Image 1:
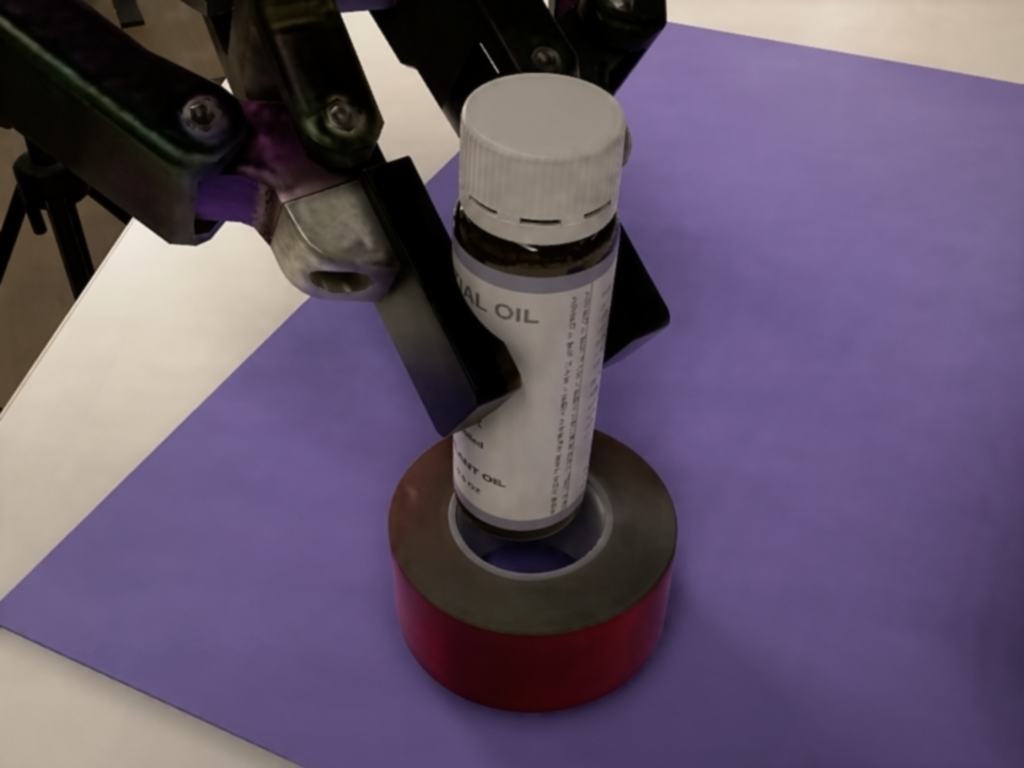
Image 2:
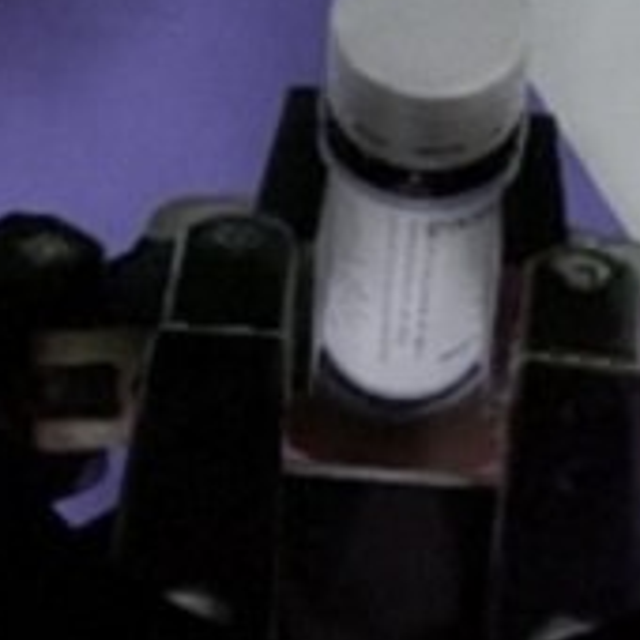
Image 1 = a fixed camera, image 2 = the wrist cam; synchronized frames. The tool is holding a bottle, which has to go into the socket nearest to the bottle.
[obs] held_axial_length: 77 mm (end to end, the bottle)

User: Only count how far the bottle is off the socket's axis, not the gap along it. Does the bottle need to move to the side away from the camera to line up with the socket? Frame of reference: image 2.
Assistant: Yes
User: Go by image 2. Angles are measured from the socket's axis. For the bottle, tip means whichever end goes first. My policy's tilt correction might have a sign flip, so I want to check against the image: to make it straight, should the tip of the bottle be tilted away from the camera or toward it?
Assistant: The tip should be tilted away from the camera.
